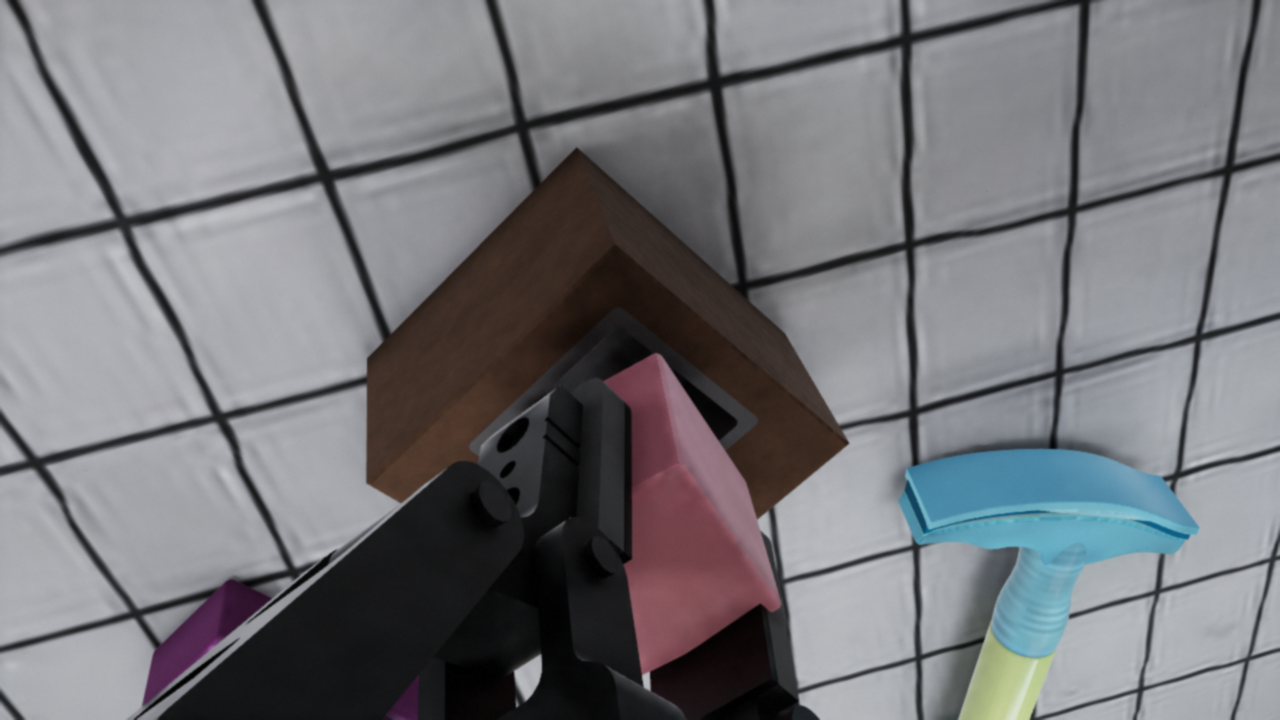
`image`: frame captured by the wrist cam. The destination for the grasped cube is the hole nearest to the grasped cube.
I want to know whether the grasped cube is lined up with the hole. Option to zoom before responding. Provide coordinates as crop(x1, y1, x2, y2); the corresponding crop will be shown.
crop(380, 230, 810, 660)
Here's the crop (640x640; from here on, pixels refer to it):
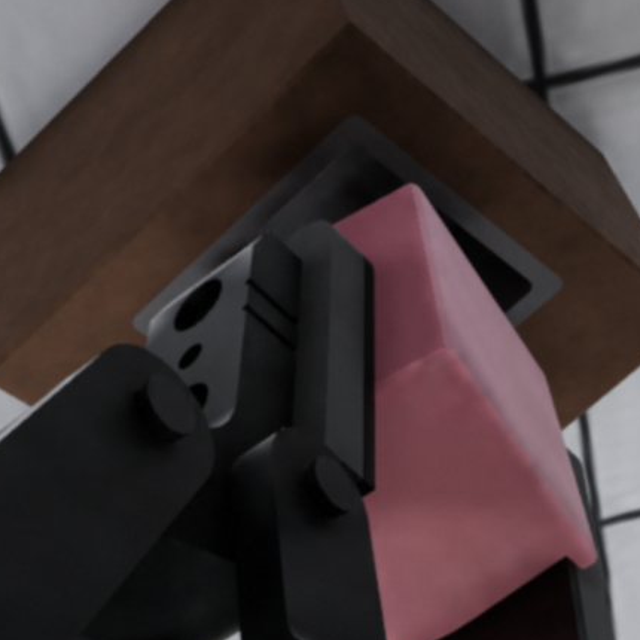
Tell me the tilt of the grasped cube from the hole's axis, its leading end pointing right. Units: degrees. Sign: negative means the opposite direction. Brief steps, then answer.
Leading end at (365,343)
30 mm back along its center line: (387,513)
If it were straight, that would be at (420,525)
The difference has a component of 27.7 px left
At about 9.82 px/mm, that's 27.7 / 9.82 = 2.8 mm
Its tail end leans asin(2.8 / 30) = 5° that way, so its leading end points right
Final answer: 5
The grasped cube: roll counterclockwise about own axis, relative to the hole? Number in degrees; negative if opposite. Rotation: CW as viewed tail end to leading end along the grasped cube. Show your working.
Across its leading end, its midline runs from (250,404) to (483,280)
Matched to the hole, that would run from (270,424) to (464,258)
So it's rolled about 14° clockwise
Final answer: -14
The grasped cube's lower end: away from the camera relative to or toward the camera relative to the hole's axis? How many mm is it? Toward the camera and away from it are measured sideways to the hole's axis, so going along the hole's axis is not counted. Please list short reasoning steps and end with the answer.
Leading end at (365,343), hole at (353,303)
Gap along the axis ≈ 10.7 mm
Pushed straight in, it lands at (348,289)
Its miss has a component of 14.7 px toward the camera
Scale that way ≈ 6.34 px/mm
Offset = 14.7 / 6.34 = 2.3 mm
Final answer: 2.3 mm toward
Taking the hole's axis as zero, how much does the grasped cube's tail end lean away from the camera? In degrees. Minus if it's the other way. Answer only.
-6
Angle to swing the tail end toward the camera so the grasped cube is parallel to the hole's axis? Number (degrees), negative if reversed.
-6
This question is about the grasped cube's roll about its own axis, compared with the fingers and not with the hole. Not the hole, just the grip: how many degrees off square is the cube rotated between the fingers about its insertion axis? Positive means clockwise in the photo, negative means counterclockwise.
10°
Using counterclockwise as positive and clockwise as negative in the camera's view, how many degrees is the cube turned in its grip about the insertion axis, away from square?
-10°
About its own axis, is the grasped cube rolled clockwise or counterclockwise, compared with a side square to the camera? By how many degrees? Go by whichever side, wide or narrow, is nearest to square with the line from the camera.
24° counterclockwise
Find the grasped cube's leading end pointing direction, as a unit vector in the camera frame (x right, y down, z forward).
[-0.09, -0.49, 0.87]
